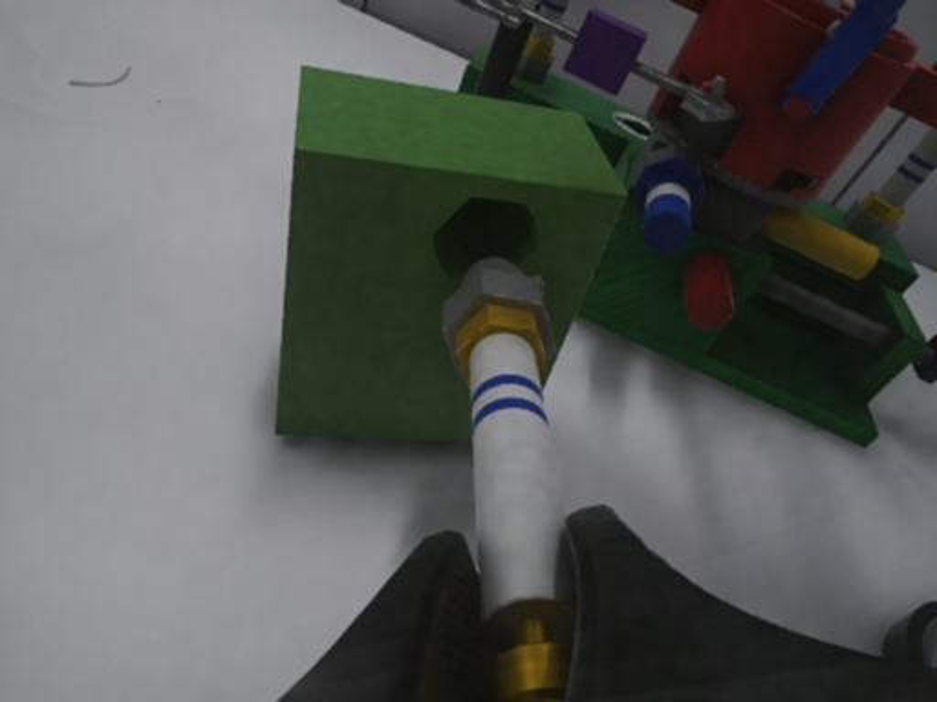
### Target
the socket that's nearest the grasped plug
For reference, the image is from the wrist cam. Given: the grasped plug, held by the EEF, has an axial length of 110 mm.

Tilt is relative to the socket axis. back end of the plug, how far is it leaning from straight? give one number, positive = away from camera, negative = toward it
-12°
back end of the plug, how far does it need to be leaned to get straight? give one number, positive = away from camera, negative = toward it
+12°
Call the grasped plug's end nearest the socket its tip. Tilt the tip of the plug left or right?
Left
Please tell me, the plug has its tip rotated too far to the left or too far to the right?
Too far to the right.
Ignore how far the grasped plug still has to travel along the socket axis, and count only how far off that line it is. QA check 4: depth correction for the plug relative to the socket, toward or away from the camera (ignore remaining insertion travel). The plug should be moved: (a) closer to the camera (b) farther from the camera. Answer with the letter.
a
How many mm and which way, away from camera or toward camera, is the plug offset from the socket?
6.4 mm away from the camera.
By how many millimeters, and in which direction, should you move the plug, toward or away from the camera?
6.4 mm toward the camera
